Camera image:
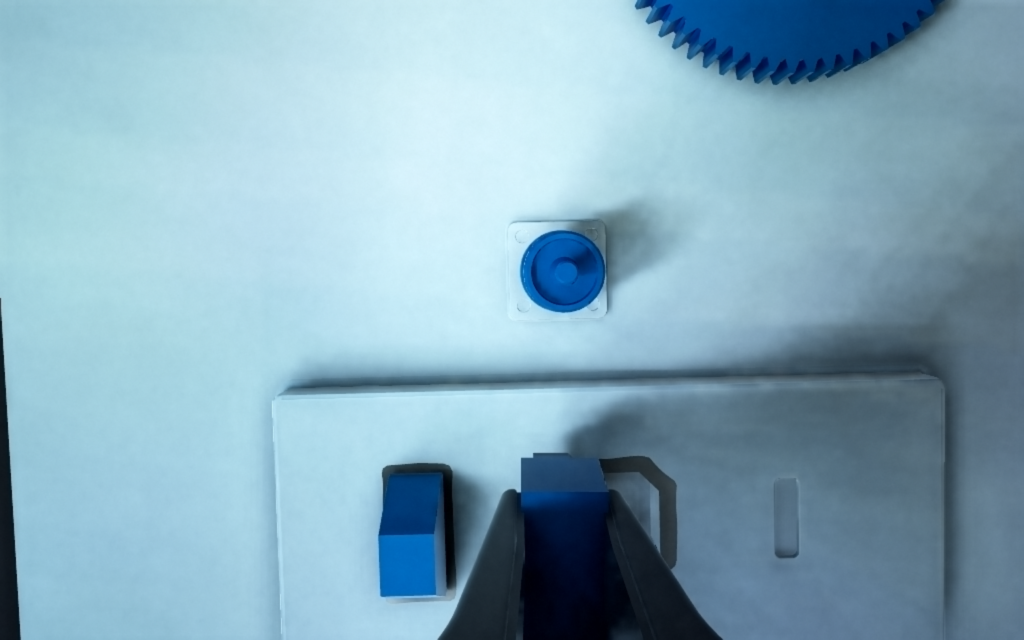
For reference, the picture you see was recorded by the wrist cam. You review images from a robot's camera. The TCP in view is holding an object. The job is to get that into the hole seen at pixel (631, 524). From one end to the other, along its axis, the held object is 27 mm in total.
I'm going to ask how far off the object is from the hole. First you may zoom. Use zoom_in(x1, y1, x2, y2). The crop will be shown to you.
zoom_in(400, 290, 750, 640)
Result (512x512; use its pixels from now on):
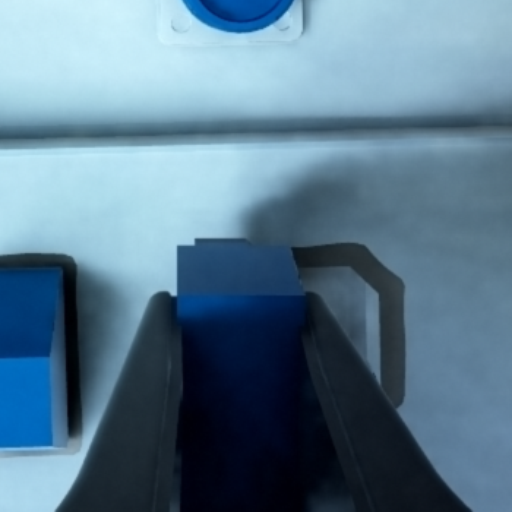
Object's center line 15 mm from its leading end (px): (234, 358)

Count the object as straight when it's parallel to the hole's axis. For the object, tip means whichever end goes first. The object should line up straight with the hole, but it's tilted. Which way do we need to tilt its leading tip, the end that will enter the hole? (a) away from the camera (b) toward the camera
a

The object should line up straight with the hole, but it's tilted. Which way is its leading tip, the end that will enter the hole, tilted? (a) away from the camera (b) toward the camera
b
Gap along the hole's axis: 0.0085 m

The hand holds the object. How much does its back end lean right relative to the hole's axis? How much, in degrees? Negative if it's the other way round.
-2
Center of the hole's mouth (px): (339, 343)
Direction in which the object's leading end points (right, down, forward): [0.01, -0.13, 0.99]
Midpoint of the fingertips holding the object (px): (227, 313)
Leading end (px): (228, 309)
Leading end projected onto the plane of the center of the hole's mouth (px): (225, 291)

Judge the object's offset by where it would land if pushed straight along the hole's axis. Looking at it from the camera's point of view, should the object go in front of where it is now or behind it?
behind
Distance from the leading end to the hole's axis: 0.0150 m
